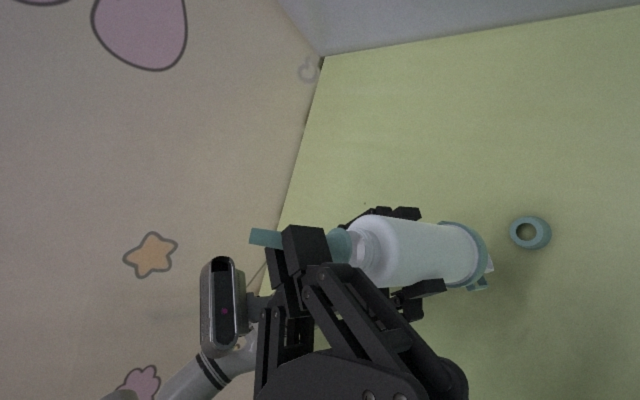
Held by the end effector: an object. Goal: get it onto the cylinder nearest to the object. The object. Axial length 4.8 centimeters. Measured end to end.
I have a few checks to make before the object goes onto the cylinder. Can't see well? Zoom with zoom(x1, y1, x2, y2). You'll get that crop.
zoom(190, 160, 400, 370)
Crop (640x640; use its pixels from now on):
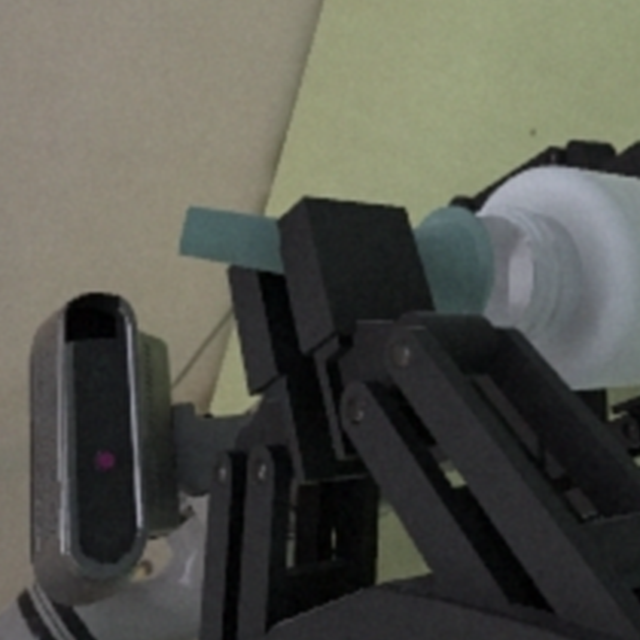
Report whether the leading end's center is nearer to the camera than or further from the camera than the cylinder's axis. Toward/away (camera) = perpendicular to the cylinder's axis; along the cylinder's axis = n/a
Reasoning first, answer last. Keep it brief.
Leading end at [448, 272], cylinder at [488, 273]
Gap along the axis ≈ 17.0 mm
Pushed straight on, it lands at [518, 277]
Its miss has a component of 30.7 px nearer to the camera
Scale that way ≈ 4.17 px/mm
Offset = 30.7 / 4.17 = 7.4 mm
So: Nearer
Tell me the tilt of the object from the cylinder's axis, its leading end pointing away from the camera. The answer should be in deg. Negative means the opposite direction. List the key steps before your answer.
If it were straight, the object would be seen about 46° from end-on
It's seen about 50° from end-on
Its rear end leans 50 - 46 = 4° further from the camera, so its leading end points nearer to the camera
So: -4
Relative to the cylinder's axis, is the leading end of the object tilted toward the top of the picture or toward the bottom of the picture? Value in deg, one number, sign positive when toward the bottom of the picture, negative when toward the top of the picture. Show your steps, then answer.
Leading end at [448, 272]
30 mm back along its center line: [290, 247]
If it were straight, that would be at [294, 263]
The difference has a component of 16.0 px toward the top of the picture
At about 7.11 px/mm, that's 16.0 / 7.11 = 2.3 mm
Its rear end leans asin(2.3 / 30) = 4° that way, so its leading end points toward the bottom of the picture
So: +4
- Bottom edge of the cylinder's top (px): [484, 340]
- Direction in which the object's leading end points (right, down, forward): [0.79, 0.22, 0.58]
